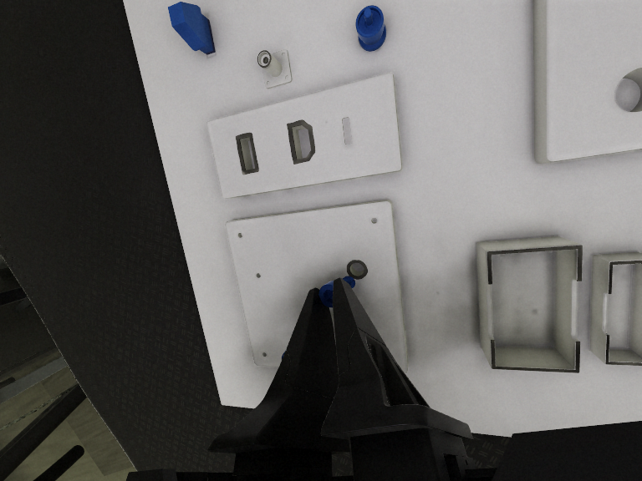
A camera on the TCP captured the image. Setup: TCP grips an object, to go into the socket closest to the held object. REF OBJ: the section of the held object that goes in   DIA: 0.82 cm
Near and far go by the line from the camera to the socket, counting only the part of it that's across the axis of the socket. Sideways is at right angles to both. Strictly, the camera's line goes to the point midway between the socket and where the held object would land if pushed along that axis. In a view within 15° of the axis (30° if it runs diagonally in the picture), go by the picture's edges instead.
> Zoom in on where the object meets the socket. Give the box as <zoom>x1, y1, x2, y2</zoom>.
<zoom>290, 230, 390, 330</zoom>
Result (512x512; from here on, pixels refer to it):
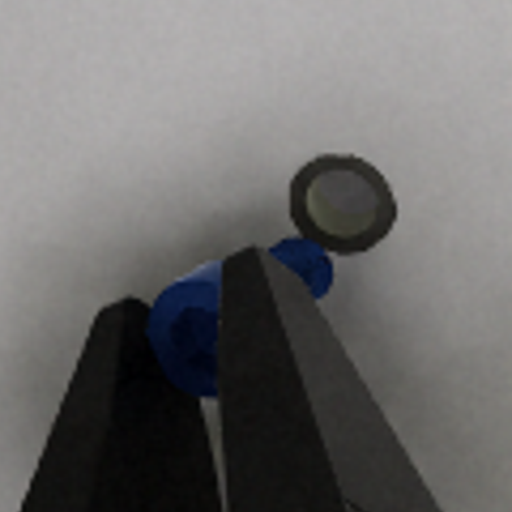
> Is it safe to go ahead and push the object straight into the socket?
No. Tilt the object's back end 12° to the right, pivoting on its leading end. Shift the object 1 mm to the right and 9 mm toward the viewer. Then guide it straight in.
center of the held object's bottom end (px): (302, 268)
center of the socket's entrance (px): (341, 204)
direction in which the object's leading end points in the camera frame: [0.46, -0.13, 0.88]
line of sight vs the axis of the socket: 20°
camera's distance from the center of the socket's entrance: 16.9 cm
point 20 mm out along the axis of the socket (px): (312, 263)
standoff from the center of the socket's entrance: 2 mm
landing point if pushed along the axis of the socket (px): (304, 263)
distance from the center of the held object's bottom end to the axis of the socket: 9 mm
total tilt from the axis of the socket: 12°
